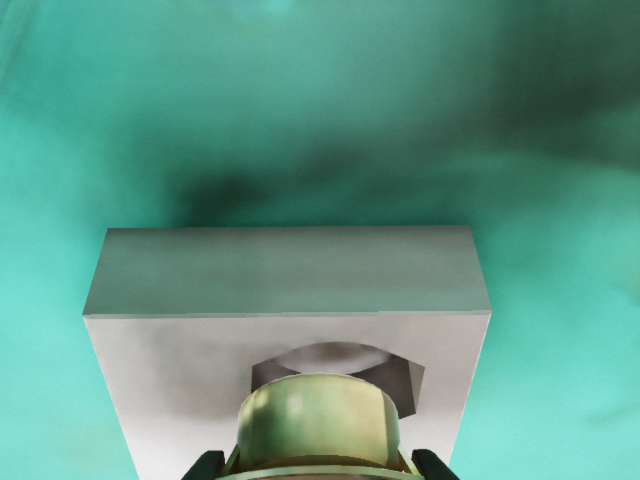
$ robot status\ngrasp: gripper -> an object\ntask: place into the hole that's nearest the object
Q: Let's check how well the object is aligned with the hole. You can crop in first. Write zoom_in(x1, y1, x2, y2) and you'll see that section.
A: zoom_in(100, 100, 480, 480)
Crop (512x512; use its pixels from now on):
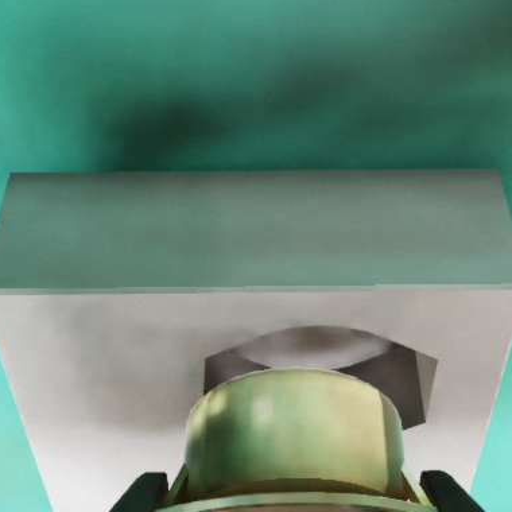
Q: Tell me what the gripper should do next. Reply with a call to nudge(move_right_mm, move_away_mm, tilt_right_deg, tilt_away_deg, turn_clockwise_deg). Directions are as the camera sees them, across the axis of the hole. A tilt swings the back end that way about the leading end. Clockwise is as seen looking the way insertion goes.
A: nudge(2.9, 2.2, 1, -5, 0)
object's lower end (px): (293, 411)
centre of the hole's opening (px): (315, 394)
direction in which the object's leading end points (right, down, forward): [-0.02, -0.75, 0.66]
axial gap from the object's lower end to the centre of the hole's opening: 4.0 mm
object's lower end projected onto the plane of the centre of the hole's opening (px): (292, 385)
